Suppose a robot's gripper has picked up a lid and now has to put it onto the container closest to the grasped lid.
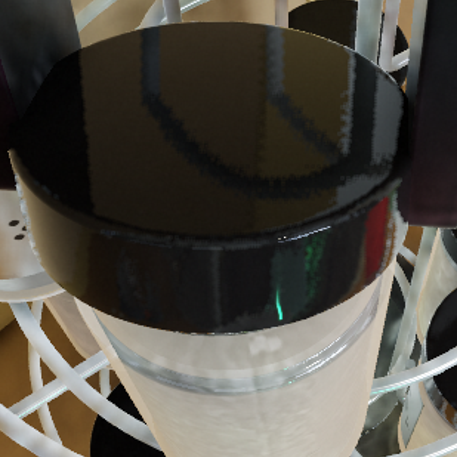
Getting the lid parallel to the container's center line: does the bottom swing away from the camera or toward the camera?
Away
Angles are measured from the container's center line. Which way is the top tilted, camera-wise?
Away from the camera.
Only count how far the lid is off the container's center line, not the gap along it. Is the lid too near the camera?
Yes
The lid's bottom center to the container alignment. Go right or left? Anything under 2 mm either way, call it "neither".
neither
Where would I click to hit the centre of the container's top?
(233, 233)
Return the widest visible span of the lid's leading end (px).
382 px
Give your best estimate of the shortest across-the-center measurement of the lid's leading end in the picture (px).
234 px
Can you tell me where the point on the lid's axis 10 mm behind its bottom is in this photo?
(220, 129)
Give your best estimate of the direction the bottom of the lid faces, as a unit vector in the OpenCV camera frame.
[-0.08, 0.75, 0.66]
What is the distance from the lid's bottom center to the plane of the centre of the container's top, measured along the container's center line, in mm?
10 mm
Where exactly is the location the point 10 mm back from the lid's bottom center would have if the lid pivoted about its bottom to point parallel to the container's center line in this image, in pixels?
(216, 154)
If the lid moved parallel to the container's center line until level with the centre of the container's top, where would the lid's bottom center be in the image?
(230, 238)
